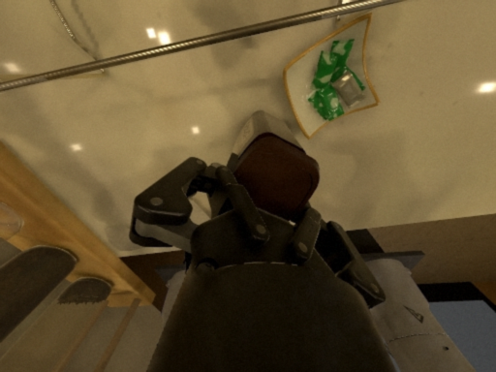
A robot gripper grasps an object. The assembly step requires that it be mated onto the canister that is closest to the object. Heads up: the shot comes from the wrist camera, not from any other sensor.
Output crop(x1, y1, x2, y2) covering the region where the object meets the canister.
crop(170, 60, 370, 260)
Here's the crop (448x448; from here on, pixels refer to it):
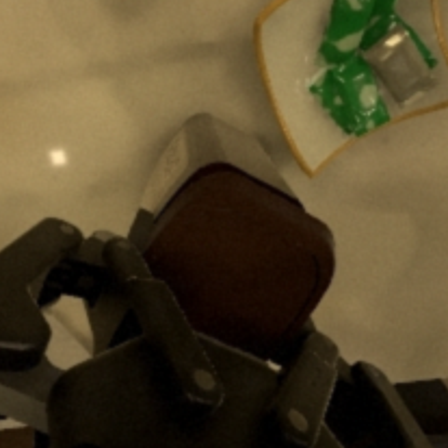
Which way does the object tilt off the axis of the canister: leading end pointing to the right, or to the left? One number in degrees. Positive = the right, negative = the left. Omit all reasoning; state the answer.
+7
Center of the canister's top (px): (206, 270)
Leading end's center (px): (210, 295)
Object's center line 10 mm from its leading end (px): (209, 310)
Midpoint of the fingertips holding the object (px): (210, 260)
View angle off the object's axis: 38 degrees
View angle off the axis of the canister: 34 degrees
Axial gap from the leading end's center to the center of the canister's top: 18 mm
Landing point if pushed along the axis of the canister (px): (207, 271)
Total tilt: 7 degrees
